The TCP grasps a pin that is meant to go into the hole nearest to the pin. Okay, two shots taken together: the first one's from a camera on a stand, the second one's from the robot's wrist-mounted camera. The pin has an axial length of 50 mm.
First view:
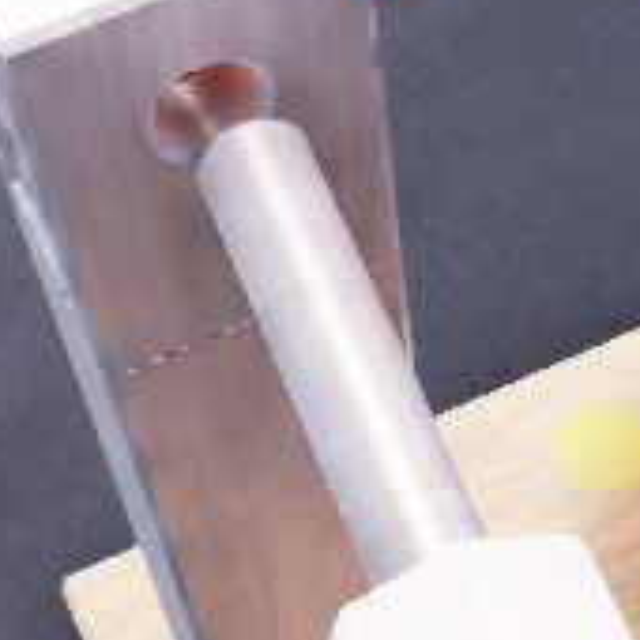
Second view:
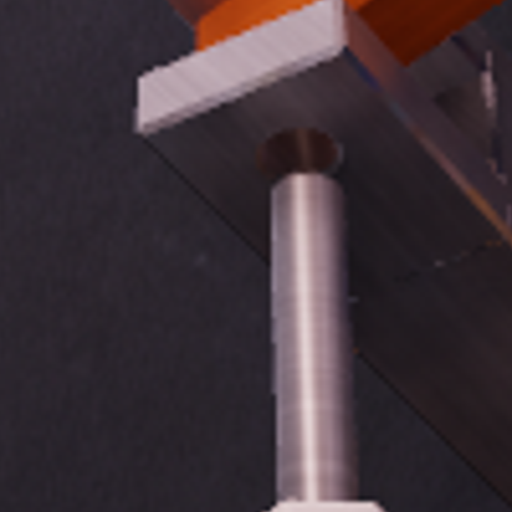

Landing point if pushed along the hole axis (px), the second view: (305, 151)
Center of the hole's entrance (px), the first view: (210, 111)
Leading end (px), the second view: (306, 184)
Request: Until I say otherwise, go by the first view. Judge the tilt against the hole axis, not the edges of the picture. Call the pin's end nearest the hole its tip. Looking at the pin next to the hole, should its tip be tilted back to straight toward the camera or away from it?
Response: Its tip should be tilted back away from the camera.
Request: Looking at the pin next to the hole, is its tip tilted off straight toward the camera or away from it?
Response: Its tip is tilted off toward the camera.
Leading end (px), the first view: (245, 145)
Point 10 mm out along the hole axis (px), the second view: (304, 262)
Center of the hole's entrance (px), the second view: (299, 155)
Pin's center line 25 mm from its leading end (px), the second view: (318, 495)
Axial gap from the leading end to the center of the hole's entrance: 0.32 cm
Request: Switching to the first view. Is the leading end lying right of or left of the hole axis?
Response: Right
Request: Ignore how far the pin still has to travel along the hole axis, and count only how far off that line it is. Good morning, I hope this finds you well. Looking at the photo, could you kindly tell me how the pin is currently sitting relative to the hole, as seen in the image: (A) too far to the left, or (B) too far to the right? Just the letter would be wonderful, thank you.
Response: B
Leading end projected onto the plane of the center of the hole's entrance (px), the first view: (222, 103)
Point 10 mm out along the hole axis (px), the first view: (284, 247)
